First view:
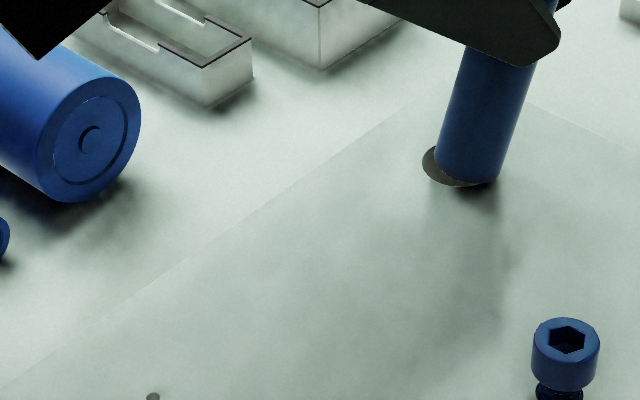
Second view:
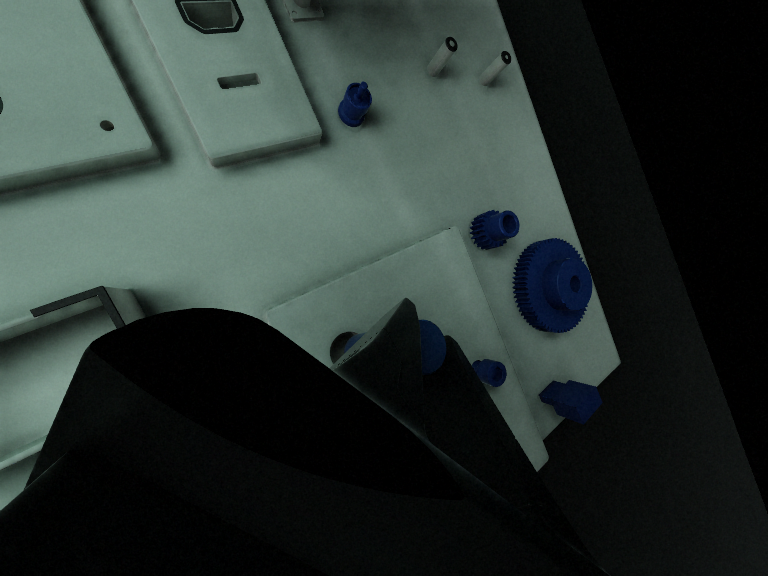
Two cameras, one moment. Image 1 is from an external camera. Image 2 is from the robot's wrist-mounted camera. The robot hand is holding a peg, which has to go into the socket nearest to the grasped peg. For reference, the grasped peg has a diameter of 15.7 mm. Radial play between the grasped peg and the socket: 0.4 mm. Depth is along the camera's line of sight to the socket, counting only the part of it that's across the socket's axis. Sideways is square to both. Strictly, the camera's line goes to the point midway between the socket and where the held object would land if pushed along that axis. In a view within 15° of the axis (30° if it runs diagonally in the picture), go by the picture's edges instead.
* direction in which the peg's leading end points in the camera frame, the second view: [-0.45, 0.23, 0.86]
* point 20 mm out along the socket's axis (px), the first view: (462, 92)
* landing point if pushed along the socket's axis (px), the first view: (465, 174)
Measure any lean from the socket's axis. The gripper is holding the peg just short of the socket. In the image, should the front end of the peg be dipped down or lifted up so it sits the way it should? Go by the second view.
up
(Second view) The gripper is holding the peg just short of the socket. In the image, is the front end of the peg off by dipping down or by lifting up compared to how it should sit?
down
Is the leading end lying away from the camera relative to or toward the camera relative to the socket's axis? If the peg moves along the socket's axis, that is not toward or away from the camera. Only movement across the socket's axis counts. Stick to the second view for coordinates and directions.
away
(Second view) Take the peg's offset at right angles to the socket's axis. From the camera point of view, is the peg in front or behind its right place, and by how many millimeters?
Behind, 3.9 mm
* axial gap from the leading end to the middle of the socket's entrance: 3.3 mm
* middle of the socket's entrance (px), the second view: (349, 351)
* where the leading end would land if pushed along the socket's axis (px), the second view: (358, 350)
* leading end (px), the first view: (466, 162)
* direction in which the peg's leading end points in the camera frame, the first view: [-0.18, 0.75, 0.63]
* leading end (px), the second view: (360, 352)
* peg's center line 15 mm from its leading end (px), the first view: (483, 110)
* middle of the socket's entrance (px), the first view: (458, 163)
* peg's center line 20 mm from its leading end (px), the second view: (381, 350)
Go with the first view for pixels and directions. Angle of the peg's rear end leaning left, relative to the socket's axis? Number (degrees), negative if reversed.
-11
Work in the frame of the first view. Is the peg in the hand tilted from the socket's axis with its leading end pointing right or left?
left
